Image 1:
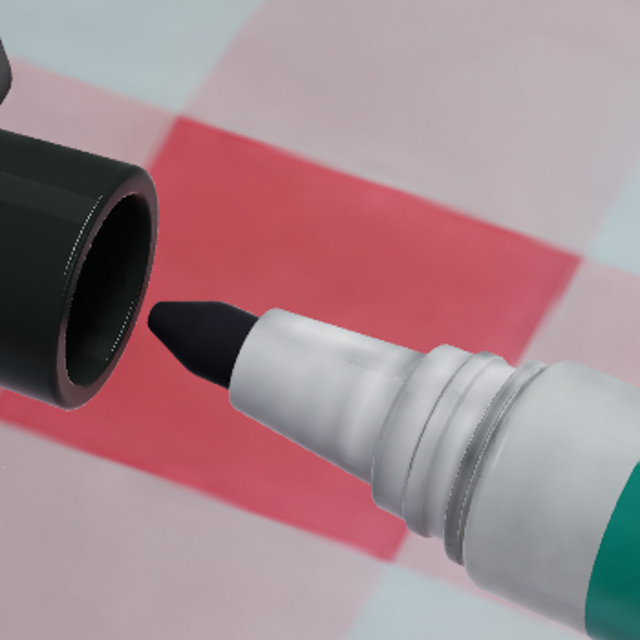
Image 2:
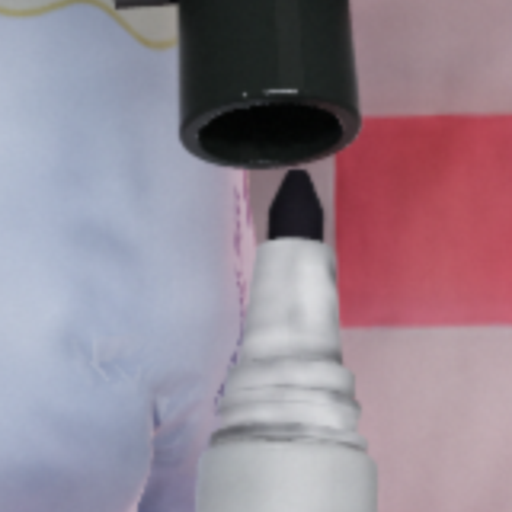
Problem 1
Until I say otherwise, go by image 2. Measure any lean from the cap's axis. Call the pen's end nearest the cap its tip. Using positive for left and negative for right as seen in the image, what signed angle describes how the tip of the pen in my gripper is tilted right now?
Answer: -5°
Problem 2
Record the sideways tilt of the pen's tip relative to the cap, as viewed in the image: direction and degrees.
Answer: Right, 5°
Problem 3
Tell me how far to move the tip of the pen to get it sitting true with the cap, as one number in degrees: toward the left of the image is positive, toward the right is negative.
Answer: 5°
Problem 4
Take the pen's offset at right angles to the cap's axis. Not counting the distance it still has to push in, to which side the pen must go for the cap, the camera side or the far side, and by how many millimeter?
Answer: To the camera side, 4 mm.
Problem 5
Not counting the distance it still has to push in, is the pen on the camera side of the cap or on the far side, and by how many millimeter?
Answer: On the far side, 4 mm.
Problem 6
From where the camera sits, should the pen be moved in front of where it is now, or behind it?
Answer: in front
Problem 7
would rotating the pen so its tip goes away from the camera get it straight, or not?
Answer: yes
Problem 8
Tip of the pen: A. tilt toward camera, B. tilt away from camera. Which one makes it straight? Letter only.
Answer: B
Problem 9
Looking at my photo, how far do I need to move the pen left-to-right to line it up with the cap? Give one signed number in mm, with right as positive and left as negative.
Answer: -2 mm
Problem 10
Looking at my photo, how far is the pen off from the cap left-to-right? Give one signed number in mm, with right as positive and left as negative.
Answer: +2 mm
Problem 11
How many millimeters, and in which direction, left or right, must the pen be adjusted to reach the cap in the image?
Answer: 2 mm, left
